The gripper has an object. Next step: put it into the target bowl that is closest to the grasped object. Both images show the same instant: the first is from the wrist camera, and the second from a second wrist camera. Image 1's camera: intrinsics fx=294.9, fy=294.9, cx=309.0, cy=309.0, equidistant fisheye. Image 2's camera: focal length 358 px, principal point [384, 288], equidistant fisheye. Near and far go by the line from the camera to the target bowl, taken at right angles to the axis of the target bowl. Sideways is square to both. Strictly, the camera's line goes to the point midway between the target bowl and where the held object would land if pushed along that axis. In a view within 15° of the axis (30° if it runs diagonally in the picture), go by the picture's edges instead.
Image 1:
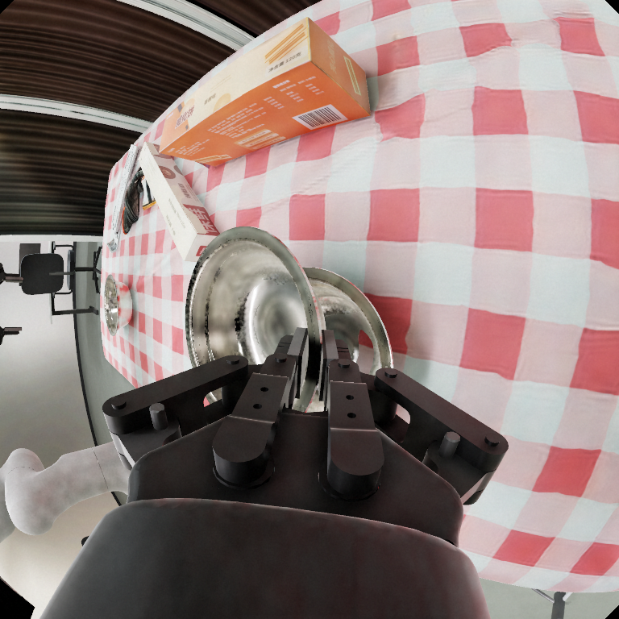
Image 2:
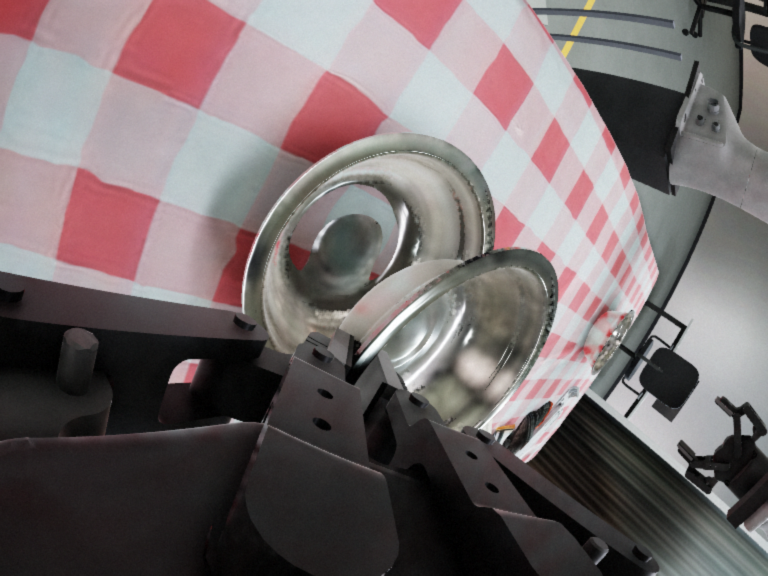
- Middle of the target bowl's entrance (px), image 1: [305, 361]
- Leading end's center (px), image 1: [282, 328]
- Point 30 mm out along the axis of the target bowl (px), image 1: [275, 370]
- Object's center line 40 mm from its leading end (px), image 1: [238, 334]
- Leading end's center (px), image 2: [400, 333]
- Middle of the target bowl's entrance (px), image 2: [389, 284]
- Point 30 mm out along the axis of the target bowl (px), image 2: [430, 320]
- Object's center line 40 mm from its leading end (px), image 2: [451, 385]
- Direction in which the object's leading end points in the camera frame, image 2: [-0.53, -0.50, 0.69]
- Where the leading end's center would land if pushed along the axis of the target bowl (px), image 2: [395, 328]
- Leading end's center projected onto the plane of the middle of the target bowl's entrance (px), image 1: [286, 327]

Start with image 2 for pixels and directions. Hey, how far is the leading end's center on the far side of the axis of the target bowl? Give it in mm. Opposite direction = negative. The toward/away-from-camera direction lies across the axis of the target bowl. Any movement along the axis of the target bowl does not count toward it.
+25

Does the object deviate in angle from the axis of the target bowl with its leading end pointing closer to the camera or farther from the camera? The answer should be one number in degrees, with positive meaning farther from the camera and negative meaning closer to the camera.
-1

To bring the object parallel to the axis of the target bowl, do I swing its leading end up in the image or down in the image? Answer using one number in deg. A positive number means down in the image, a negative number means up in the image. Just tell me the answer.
0

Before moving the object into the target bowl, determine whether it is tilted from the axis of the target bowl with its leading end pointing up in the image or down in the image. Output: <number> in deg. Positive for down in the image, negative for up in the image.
0
